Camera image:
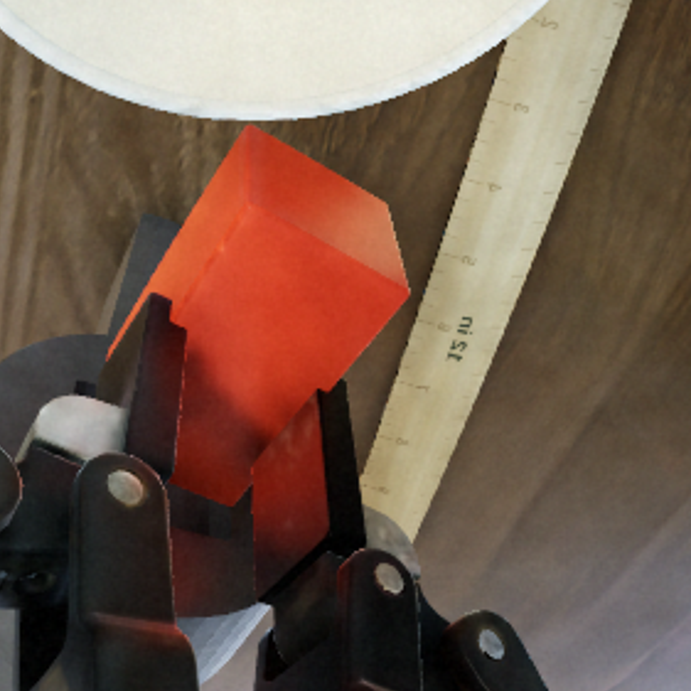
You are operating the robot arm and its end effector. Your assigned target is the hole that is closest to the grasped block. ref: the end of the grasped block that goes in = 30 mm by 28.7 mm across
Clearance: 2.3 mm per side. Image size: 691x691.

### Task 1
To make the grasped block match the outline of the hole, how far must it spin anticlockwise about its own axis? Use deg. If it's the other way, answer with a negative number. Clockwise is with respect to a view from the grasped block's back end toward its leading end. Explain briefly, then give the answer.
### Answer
Across its leading end, its midline runs from x=98, y=398 to x=232, y=455
Matched to the hole, that would run from x=98, y=399 to x=232, y=454
So it's rolled about 2° clockwise
Answer: 2

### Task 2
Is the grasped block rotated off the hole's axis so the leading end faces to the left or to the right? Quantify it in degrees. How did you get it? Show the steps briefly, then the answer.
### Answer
Leading end at x=167, y=427
50 mm back along its center line: x=313, y=238
If it were straight, that would be at x=278, y=218
The difference has a component of 40.3 px to the right
At about 6.17 px/mm, that's 40.3 / 6.17 = 6.5 mm
Its back end leans asin(6.5 / 50) = 7° that way, so its leading end points to the left
Answer: 7° left
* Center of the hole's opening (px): x=149, y=457
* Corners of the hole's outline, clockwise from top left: x=76, y=378, x=227, y=423, x=231, y=541, x=57, y=497
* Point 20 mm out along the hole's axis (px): x=185, y=386
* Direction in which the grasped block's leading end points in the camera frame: [-0.56, 0.61, 0.56]
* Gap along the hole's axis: 8.7 mm
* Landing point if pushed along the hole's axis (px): x=152, y=457
